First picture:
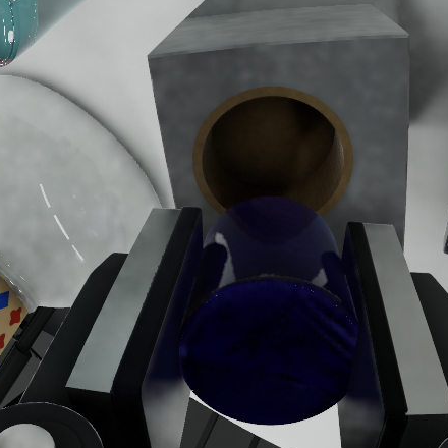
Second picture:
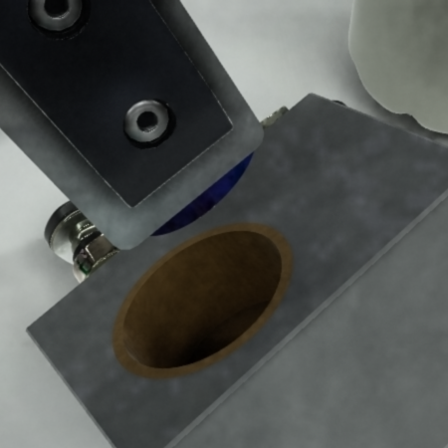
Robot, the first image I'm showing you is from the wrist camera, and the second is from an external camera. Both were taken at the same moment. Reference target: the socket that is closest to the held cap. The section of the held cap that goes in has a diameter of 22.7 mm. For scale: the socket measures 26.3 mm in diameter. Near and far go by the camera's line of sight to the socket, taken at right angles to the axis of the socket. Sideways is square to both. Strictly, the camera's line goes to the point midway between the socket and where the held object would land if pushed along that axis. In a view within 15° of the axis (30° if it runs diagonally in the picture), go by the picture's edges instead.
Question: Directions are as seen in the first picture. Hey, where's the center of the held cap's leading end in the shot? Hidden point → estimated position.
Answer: (269, 258)

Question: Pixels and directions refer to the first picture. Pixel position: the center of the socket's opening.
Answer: (272, 164)

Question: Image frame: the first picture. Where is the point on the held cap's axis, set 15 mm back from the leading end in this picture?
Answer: (270, 308)

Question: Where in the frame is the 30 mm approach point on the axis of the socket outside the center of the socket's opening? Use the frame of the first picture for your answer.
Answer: (272, 258)

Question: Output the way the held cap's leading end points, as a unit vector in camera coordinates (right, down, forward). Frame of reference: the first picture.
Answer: [-0.05, -0.41, 0.91]

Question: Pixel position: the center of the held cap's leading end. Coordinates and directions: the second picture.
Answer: (190, 172)

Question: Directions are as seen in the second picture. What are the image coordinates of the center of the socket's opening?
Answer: (200, 295)

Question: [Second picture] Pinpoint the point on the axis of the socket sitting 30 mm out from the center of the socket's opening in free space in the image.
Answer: (77, 138)

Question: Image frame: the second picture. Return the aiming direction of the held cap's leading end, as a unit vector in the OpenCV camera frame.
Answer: [0.49, 0.57, 0.66]

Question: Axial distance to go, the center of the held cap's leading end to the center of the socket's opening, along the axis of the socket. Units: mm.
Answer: 17 mm

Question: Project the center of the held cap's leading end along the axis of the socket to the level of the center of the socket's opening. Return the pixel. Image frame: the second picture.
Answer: (250, 258)

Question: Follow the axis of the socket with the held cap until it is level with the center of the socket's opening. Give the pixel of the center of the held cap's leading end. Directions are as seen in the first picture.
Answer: (270, 206)

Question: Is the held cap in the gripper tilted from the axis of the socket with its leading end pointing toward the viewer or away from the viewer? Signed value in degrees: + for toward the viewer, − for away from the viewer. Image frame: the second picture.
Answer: 0

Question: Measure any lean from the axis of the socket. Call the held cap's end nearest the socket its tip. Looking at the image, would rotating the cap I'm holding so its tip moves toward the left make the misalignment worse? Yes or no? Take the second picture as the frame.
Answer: No

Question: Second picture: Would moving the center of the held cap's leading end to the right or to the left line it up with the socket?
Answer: Left

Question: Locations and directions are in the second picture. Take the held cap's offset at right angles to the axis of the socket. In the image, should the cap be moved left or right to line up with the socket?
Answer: Left
